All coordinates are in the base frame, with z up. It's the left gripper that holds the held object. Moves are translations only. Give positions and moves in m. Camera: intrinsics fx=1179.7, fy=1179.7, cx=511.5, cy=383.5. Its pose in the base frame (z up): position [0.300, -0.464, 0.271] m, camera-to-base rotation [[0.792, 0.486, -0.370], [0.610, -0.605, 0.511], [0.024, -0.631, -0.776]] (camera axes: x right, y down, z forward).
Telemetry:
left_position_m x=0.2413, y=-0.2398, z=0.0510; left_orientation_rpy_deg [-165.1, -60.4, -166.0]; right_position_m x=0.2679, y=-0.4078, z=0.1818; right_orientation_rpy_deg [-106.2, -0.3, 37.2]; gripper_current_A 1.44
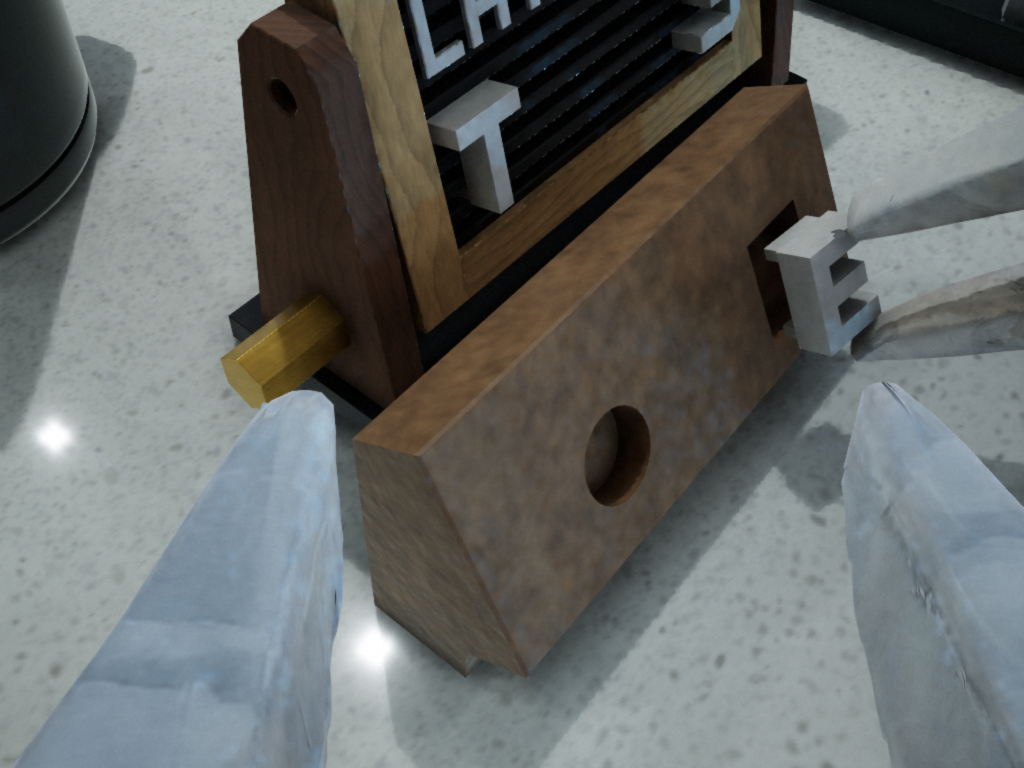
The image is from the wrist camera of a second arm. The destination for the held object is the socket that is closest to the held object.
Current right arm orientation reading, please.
[-106.2, -0.3, 37.2]
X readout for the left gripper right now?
0.2413
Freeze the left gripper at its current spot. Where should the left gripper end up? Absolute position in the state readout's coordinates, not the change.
x=0.2413, y=-0.2398, z=0.0510
